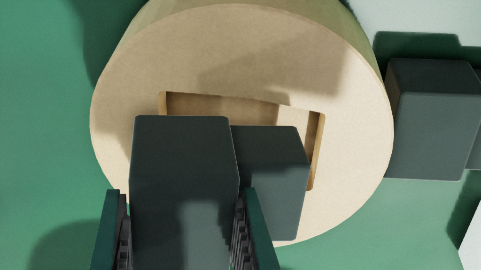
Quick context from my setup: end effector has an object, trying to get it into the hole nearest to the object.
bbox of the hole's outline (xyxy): [158, 91, 324, 192]
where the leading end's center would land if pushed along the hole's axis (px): (217, 148)
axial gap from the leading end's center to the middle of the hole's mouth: 9.4 mm
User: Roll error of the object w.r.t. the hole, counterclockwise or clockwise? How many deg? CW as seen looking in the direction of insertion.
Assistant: clockwise, 2 degrees
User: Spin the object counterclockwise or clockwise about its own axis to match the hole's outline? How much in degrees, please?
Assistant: counterclockwise, 2 degrees
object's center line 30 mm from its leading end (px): (221, 214)
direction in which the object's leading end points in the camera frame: [-0.12, -0.56, 0.82]
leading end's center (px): (214, 163)
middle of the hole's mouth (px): (239, 148)
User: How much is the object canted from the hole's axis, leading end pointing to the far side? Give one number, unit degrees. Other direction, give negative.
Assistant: 3
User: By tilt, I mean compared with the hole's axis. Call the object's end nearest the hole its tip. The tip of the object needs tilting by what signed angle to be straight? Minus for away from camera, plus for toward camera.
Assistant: +3°
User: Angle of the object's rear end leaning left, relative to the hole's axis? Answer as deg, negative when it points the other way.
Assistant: -10
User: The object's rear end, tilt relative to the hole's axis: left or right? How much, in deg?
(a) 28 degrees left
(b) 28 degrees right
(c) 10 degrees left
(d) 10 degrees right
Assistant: d
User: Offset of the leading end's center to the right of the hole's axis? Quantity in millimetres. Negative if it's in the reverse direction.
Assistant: -9.1
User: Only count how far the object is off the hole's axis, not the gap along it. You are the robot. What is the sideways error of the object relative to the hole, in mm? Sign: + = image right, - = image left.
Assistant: -9.1 mm
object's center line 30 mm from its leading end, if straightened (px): (205, 216)
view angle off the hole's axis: 38 degrees
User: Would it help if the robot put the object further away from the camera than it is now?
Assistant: No
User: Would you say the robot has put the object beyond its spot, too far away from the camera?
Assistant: Yes
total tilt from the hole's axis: 10 degrees
